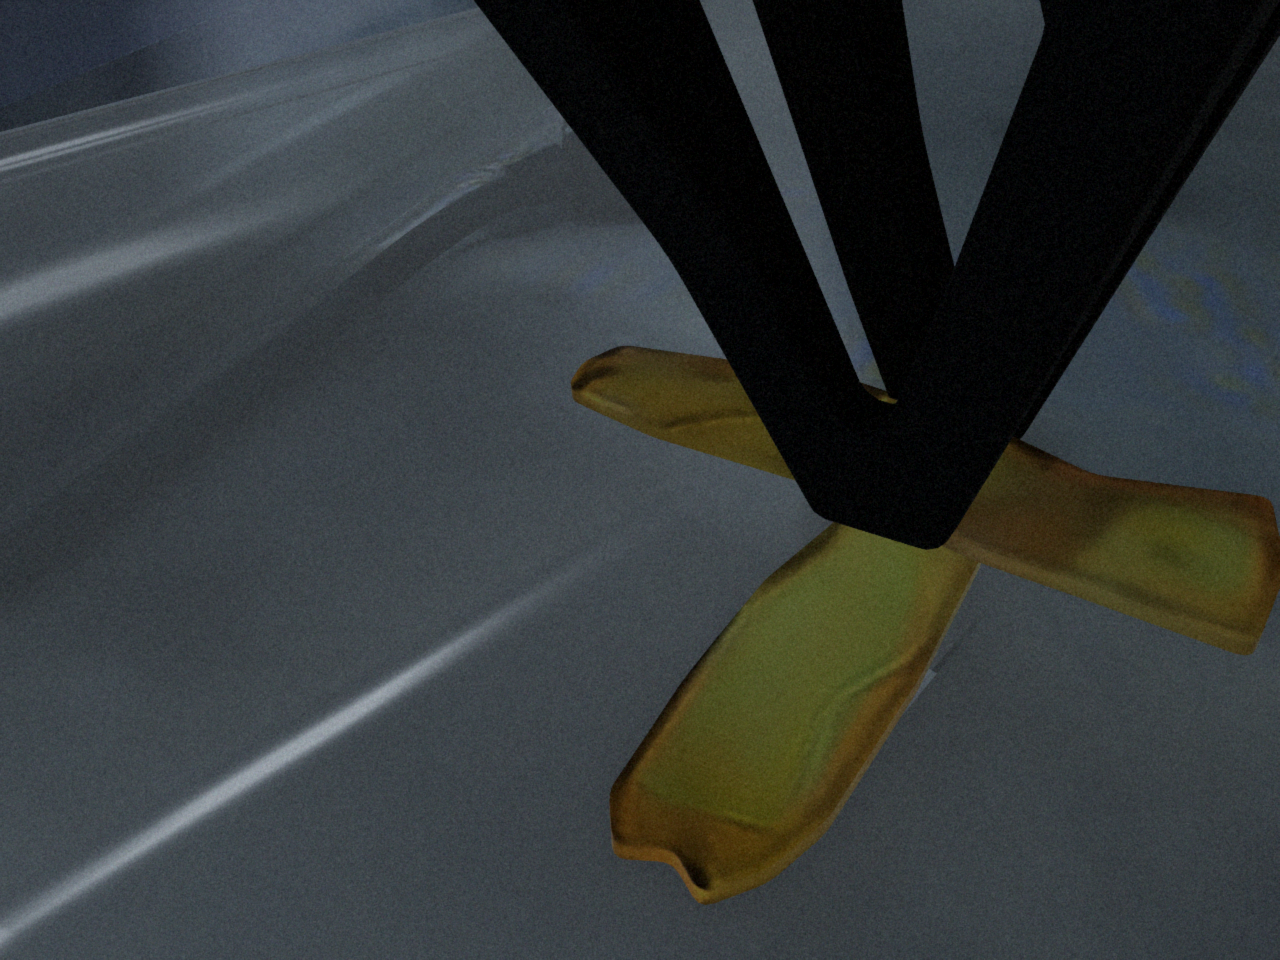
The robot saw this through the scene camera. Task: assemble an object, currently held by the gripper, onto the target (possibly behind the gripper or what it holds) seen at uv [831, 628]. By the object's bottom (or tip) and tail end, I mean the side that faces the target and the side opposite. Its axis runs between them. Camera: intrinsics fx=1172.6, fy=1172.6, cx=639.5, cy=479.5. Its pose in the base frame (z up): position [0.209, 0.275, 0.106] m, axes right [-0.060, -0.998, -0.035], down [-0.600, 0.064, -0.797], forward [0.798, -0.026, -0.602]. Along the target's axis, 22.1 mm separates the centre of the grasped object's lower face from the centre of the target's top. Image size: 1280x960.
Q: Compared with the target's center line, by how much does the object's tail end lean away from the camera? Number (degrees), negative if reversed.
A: 0
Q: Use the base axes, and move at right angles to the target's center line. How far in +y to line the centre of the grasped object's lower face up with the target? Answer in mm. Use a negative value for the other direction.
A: 5.4
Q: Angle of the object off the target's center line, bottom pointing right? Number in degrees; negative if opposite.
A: 1
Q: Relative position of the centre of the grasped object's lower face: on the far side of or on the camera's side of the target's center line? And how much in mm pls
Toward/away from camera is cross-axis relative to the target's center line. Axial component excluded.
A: Far side, 4.6 mm
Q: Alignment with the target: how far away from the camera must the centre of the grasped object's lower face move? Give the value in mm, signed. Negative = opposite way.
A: -4.6
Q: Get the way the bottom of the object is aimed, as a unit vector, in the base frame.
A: [0.00, -0.03, -1.00]
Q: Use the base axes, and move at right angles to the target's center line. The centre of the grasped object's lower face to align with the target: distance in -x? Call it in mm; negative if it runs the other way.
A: 3.3
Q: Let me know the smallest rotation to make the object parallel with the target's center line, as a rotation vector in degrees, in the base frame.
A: [1, 0, 0]
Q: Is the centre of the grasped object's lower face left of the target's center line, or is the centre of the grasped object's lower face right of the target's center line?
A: Right
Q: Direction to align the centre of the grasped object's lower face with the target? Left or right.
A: Left
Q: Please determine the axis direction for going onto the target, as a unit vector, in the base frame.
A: [0.00, 0.00, -1.00]
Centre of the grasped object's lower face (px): (887, 460)
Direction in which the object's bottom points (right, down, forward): [0.06, 0.80, 0.60]
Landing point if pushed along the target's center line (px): (870, 607)
